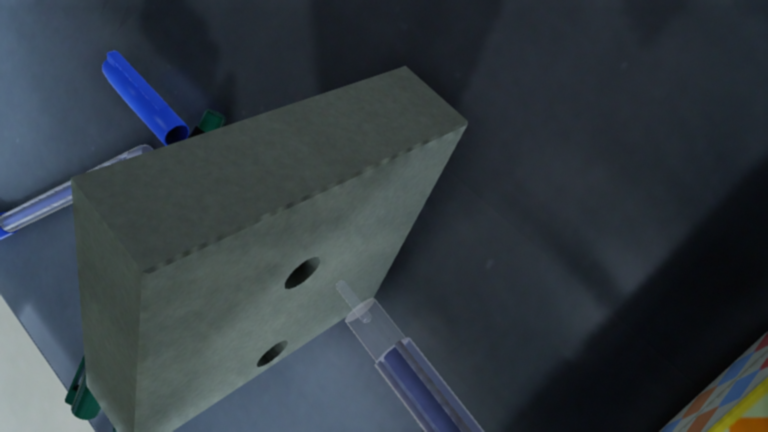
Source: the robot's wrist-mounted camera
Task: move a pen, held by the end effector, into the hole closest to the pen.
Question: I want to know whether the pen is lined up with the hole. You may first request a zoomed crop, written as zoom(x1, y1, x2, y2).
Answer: zoom(190, 130, 490, 430)
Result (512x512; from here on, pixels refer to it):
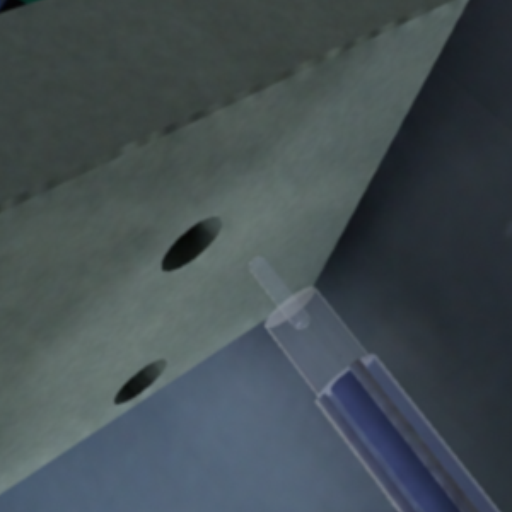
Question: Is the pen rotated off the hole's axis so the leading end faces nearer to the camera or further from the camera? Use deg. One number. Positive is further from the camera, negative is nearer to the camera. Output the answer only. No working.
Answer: 1
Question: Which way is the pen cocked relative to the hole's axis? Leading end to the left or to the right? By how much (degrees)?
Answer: right, 4°
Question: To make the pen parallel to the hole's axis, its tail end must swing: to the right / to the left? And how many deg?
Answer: right, 4°
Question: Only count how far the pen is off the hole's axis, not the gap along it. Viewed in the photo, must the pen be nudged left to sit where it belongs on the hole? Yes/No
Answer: Yes
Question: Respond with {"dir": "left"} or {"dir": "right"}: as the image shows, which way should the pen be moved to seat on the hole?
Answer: {"dir": "left"}
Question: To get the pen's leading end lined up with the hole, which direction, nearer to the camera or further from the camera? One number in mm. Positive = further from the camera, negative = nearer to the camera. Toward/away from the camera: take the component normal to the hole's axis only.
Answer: 10
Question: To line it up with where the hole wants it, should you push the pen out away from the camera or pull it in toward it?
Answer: Push out
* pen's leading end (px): [253, 259]
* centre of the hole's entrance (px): [192, 243]
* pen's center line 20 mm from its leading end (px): [353, 388]
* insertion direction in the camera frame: [-0.66, -0.68, 0.32]
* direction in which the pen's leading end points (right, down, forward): [-0.61, -0.71, 0.35]
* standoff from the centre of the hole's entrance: 11 mm
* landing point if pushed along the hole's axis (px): [199, 199]
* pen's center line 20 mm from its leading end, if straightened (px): [363, 380]
